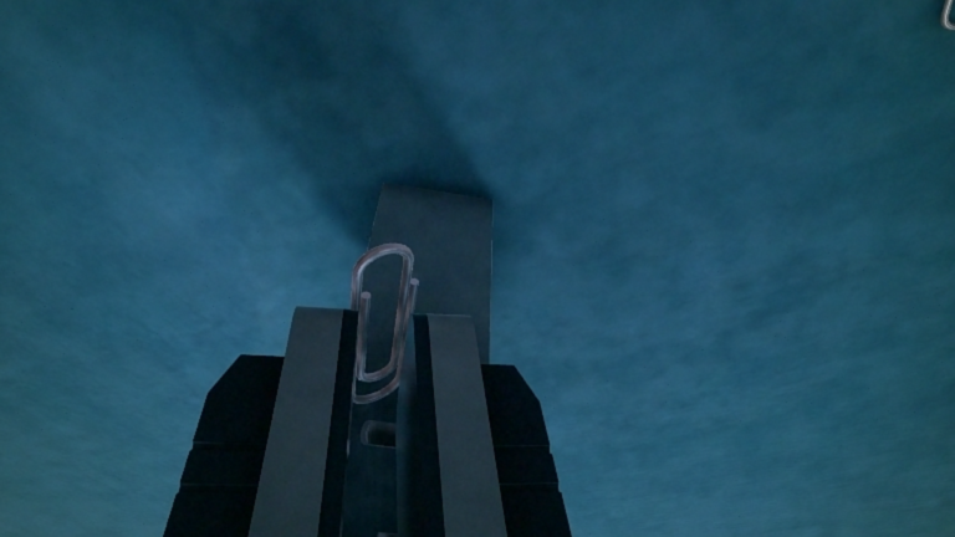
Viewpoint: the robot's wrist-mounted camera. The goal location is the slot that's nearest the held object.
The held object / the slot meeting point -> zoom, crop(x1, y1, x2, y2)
crop(220, 247, 510, 537)
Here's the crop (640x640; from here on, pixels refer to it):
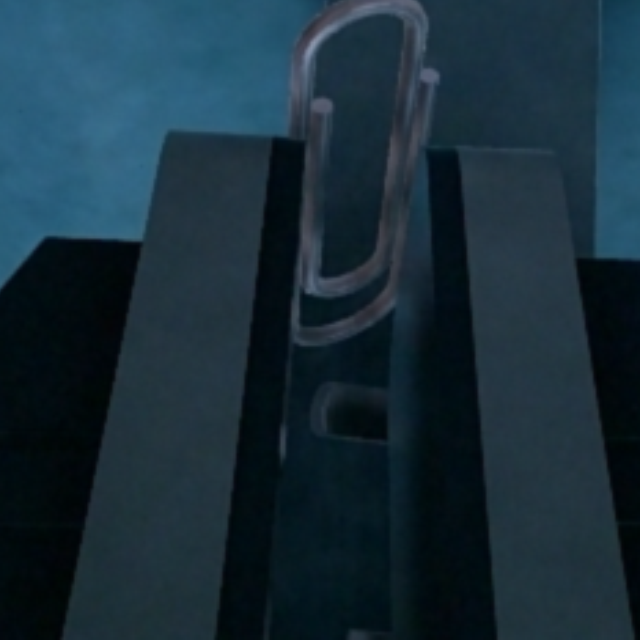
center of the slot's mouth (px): (401, 417)
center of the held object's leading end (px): (340, 335)
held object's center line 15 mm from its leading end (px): (356, 177)
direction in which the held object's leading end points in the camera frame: [-0.17, 0.71, 0.68]
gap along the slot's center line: 0.96 cm
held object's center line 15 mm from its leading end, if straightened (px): (356, 180)
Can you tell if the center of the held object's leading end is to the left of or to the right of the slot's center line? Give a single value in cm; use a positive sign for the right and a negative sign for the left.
-0.45
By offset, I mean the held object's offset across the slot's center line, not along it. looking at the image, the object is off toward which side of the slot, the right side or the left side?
the left side
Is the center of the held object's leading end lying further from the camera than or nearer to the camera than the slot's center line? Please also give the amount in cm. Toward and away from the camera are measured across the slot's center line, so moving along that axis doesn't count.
nearer, 0.03 cm
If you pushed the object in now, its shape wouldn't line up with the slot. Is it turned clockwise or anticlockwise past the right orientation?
It's turned anticlockwise past it.
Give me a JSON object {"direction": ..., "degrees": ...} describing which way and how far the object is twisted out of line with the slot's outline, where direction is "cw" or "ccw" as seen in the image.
{"direction": "ccw", "degrees": 32}
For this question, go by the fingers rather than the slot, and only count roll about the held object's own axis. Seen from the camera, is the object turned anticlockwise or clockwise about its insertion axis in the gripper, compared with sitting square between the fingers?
Anticlockwise
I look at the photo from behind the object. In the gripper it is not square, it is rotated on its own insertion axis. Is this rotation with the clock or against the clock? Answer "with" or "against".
against
